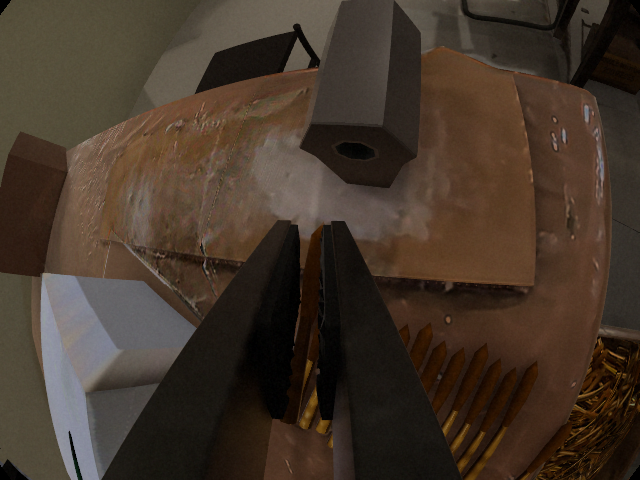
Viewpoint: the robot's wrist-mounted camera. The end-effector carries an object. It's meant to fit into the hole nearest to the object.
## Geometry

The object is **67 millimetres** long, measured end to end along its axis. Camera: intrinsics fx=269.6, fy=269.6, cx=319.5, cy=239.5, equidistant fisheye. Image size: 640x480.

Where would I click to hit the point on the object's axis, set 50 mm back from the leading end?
(295, 375)

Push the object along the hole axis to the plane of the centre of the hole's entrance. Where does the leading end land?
(335, 158)

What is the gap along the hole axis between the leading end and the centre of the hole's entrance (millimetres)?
21.6 mm

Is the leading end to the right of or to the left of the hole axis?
left

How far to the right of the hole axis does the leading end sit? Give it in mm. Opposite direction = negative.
-5.9

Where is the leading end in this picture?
(323, 221)

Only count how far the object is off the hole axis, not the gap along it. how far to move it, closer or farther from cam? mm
closer, 8.3 mm

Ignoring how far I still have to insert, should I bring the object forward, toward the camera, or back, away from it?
I should bring it forward.

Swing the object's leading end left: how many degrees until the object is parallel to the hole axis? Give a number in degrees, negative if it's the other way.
-0.5

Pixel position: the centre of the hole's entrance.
(355, 151)

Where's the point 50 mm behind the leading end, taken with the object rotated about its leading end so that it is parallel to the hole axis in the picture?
(295, 371)

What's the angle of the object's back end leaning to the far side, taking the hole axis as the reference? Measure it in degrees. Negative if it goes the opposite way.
-3.9

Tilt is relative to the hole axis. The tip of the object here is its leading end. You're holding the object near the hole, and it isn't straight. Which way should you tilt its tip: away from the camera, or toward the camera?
toward

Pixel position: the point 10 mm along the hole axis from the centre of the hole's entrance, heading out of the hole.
(350, 182)

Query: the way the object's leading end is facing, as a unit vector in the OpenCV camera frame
[0.17, -0.97, 0.14]
